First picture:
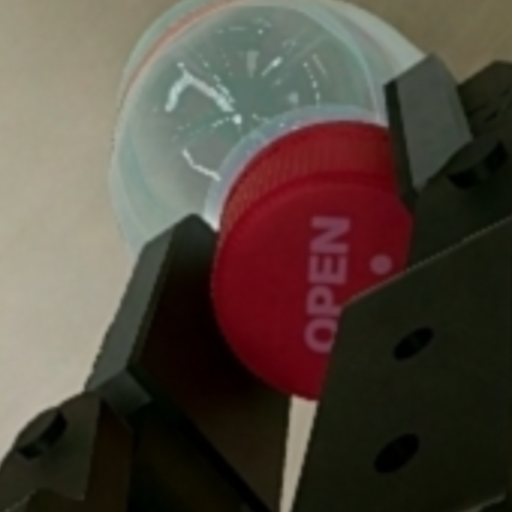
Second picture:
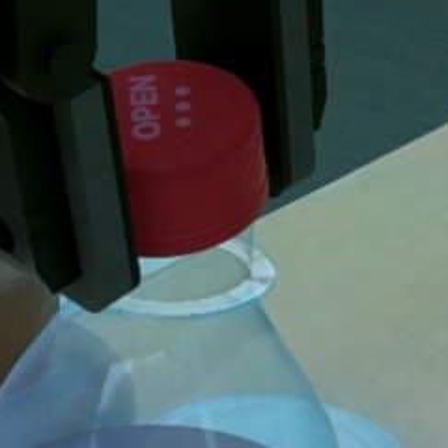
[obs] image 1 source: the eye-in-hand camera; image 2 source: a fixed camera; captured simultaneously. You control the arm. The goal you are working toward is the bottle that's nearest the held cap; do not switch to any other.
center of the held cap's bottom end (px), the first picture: (343, 238)
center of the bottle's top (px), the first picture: (330, 233)
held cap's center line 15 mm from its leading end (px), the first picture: (343, 299)
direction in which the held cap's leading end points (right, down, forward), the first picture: [0.02, -0.46, 0.89]
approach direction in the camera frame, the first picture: [-0.14, -0.26, 0.96]
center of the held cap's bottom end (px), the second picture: (168, 195)
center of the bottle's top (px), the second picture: (166, 263)
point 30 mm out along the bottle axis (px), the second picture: (175, 71)
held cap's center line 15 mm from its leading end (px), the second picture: (158, 110)
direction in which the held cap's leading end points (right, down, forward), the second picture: [-0.01, 0.82, 0.57]
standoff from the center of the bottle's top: 10.1 mm
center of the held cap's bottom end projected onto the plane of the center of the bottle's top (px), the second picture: (165, 258)
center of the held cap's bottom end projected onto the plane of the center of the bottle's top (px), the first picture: (330, 220)

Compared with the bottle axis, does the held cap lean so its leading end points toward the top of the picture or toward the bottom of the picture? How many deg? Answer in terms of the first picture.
up, 12°

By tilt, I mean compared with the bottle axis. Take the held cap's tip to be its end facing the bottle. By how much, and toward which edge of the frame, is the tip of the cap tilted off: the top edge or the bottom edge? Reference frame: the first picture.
12° toward the top edge

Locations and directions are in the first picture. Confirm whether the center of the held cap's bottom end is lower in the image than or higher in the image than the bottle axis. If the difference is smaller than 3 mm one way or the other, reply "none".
none

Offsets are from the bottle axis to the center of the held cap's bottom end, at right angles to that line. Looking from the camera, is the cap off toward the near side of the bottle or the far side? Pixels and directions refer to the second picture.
Far side

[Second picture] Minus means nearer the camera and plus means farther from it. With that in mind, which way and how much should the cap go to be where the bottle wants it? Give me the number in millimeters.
-1.6 mm
